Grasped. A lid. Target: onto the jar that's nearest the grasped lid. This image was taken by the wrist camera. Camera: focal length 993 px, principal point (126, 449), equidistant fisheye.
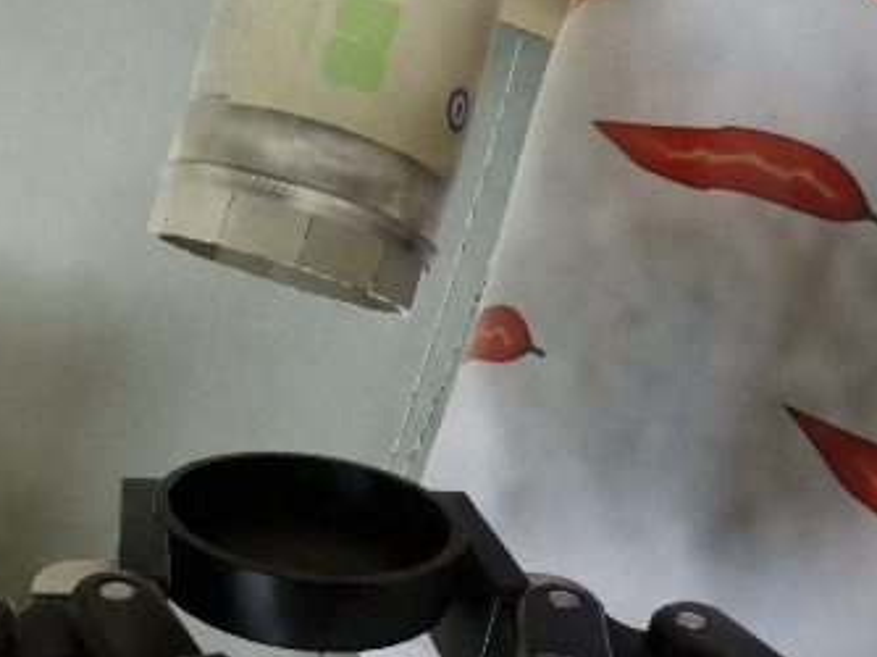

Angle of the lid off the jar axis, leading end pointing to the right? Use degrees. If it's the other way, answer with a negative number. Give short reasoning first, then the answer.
Leading end at (311, 507)
10 mm back along its center line: (302, 564)
If it were straight, that would be at (291, 566)
The difference has a component of 11.2 px to the right
At about 6.16 px/mm, that's 11.2 / 6.16 = 1.8 mm
Its tail end leans asin(1.8 / 10) = 10° that way, so its leading end points to the left
Answer: -10
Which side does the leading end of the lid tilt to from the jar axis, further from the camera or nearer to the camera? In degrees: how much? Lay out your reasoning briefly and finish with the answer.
If it were straight, the lid would be seen about 98° from end-on
It's seen about 113° from end-on
Its tail end leans 113 - 98 = 15° further from the camera, so its leading end points nearer to the camera
Answer: Nearer, 15 deg
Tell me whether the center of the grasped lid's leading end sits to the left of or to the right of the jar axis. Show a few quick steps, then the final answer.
Leading end at (311, 507), jar at (280, 274)
Gap along the axis ≈ 33.6 mm
Pushed straight on, it lands at (376, 304)
Its miss has a component of 100.7 px to the right
Scale that way ≈ 6.36 px/mm
Offset = 100.7 / 6.36 = 15.8 mm
Answer: Right
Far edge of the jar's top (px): (283, 285)
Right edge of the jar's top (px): (413, 316)
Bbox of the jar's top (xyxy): [148, 231, 411, 316]
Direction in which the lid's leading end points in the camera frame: [0.06, -0.93, -0.35]
